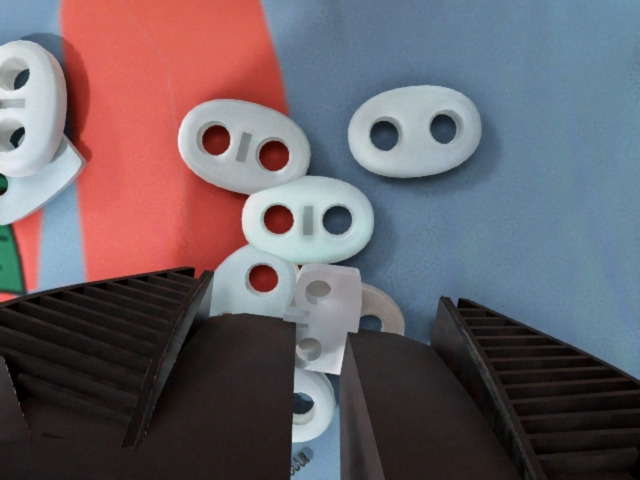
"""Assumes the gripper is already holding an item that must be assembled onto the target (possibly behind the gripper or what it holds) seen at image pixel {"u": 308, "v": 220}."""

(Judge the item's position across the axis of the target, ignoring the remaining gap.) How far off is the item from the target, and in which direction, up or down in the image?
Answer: 15.2 mm down
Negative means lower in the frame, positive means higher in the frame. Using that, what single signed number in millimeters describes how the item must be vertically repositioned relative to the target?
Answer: +15.2 mm
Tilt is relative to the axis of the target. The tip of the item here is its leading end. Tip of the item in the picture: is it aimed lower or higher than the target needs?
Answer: higher
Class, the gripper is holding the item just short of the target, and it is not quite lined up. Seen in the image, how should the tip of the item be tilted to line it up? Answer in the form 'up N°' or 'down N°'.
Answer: down 14.9°
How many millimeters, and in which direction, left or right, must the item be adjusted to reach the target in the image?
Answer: 2.1 mm, left
